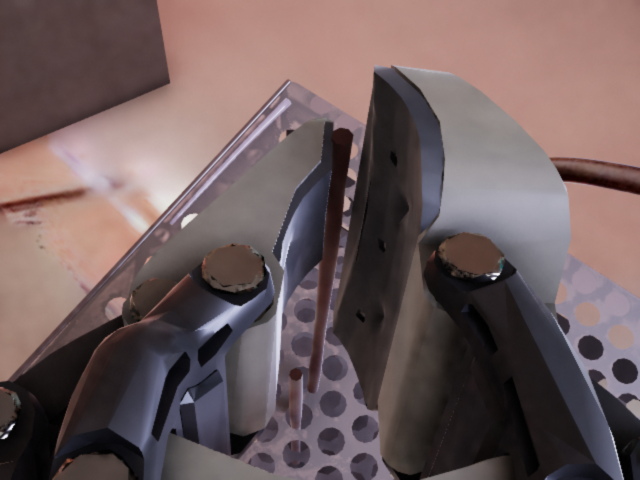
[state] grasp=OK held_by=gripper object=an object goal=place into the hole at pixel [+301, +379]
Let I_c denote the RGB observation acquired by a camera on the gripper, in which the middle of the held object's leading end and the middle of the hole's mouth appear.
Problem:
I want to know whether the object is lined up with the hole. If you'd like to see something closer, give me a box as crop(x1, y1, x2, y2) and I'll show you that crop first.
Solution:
crop(250, 330, 360, 440)
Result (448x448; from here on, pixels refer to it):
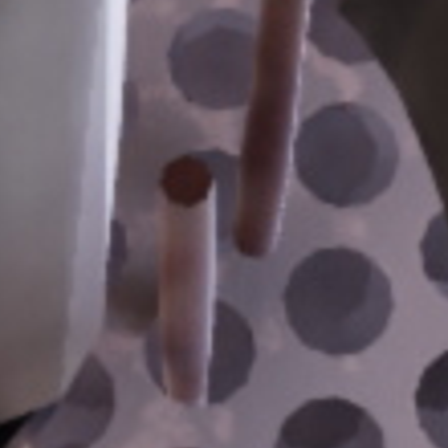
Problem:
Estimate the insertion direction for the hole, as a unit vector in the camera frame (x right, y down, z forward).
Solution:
[-0.03, 0.41, 0.91]
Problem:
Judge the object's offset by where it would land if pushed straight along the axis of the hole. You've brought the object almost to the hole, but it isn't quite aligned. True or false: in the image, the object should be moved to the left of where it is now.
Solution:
True
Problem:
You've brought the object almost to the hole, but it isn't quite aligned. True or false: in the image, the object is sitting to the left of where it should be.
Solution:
False
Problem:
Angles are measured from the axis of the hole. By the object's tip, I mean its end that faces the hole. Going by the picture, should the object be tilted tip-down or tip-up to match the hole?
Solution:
tip-up
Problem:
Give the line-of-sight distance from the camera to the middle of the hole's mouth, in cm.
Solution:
23.3 cm
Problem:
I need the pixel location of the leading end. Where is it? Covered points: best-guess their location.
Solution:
(255, 237)
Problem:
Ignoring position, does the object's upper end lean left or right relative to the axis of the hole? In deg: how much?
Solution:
1.1 deg right
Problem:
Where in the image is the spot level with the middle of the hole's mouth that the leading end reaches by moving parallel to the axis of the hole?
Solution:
(254, 247)
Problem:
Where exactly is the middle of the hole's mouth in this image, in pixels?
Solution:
(211, 202)
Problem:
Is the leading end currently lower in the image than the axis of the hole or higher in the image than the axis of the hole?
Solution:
lower
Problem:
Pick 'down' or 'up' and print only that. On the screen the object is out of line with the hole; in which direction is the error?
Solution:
down
